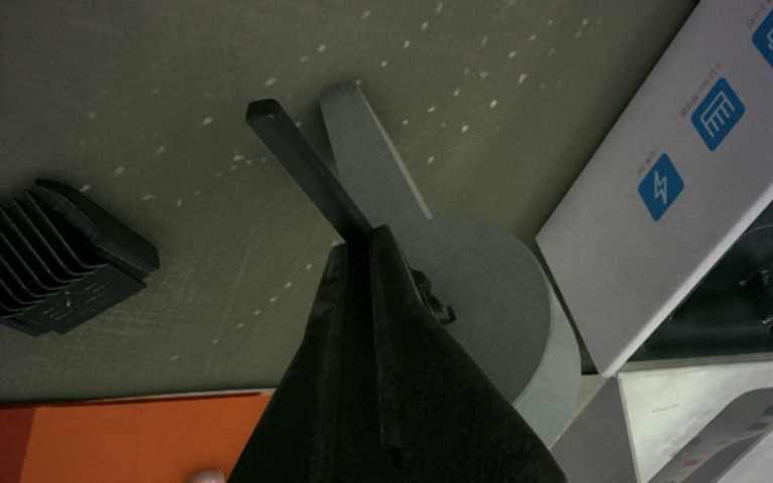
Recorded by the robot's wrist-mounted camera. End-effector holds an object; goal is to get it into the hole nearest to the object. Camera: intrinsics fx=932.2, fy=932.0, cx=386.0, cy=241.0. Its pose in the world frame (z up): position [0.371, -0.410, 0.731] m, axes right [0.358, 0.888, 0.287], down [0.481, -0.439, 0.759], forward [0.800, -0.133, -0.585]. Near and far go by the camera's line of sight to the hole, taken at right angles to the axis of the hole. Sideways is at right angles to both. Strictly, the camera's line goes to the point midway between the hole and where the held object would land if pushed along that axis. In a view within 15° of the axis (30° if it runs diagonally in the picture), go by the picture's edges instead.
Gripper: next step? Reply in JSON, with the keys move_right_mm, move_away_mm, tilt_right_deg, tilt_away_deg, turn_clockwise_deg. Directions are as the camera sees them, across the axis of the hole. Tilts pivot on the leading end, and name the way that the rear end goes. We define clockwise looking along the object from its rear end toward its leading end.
{"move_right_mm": -0.3, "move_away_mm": 0.0, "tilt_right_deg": 0, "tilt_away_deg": 0, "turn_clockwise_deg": -24}
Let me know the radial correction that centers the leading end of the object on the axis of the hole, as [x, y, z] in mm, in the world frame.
[0.0, -0.3, 0.1]
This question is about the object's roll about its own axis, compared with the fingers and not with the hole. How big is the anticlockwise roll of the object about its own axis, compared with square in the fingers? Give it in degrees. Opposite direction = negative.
-17
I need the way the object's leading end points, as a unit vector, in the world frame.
[1.00, 0.00, 0.00]
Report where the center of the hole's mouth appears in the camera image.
(428, 324)
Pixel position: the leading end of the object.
(425, 318)
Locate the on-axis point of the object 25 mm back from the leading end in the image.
(385, 267)
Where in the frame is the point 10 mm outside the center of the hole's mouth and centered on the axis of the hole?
(413, 305)
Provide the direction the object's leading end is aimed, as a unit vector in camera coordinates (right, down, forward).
[0.36, 0.48, 0.80]
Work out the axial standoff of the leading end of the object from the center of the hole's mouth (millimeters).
2.9 mm
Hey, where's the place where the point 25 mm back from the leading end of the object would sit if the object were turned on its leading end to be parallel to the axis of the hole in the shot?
(385, 267)
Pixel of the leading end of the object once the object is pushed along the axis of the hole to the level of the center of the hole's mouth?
(429, 323)
